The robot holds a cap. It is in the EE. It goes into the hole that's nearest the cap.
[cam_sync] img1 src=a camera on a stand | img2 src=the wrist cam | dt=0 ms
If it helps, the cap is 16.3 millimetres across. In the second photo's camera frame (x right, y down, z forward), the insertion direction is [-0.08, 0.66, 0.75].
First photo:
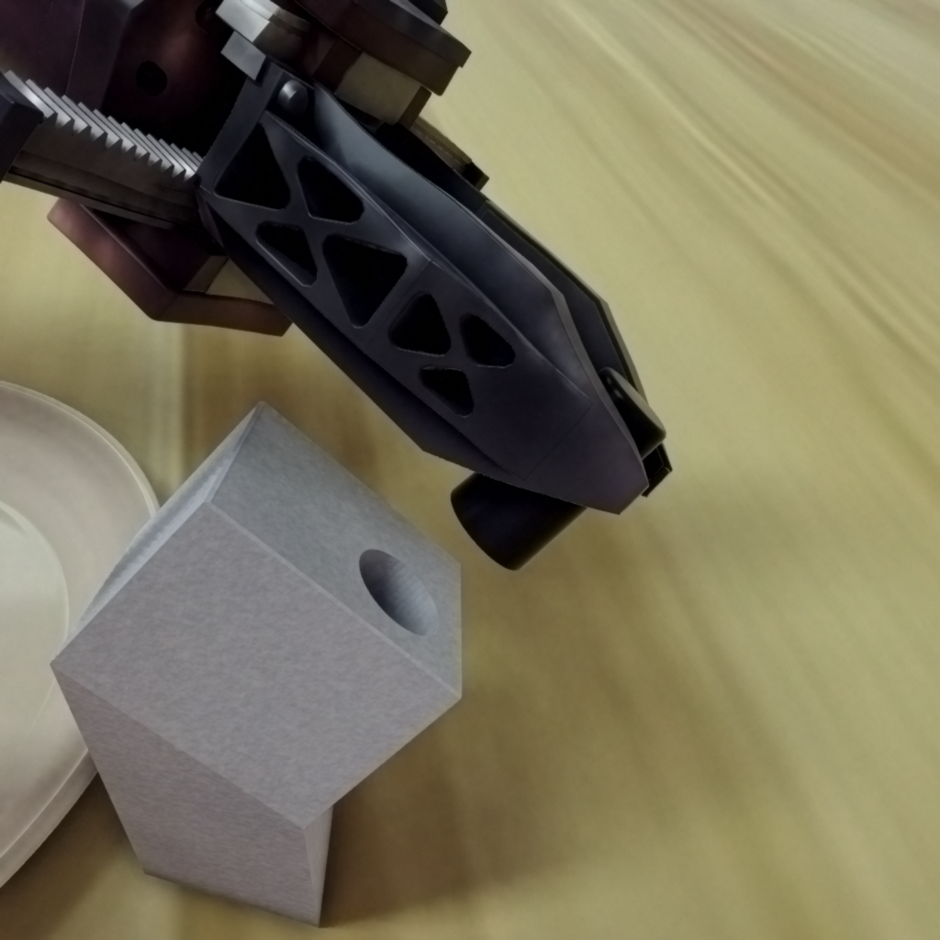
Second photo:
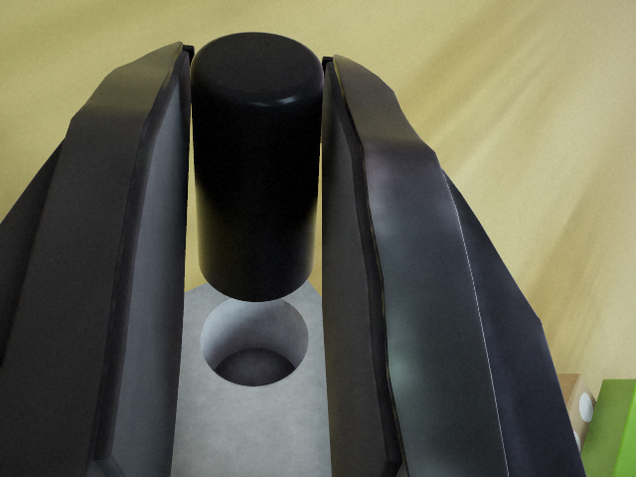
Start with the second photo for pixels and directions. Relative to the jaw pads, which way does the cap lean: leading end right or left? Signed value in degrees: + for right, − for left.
1.2
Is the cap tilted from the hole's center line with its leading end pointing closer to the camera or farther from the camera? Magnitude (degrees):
Closer, 1.3 deg
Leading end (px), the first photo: [486, 529]
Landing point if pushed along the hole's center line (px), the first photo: [406, 601]
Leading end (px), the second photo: [257, 256]
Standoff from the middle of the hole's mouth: 18 mm
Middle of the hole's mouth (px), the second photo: [255, 336]
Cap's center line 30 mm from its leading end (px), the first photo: [635, 402]
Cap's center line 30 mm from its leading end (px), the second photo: [257, 66]
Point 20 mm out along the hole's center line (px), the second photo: [254, 259]
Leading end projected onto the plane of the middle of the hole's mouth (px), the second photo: [256, 326]
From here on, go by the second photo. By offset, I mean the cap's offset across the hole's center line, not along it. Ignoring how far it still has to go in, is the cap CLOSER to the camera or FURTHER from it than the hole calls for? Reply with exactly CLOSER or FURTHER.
FURTHER
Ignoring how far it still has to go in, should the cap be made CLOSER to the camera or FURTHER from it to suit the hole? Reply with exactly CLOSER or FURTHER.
CLOSER
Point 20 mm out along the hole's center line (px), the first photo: [487, 512]
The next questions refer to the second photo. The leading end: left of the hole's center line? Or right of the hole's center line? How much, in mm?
0 mm
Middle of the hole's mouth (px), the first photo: [400, 591]
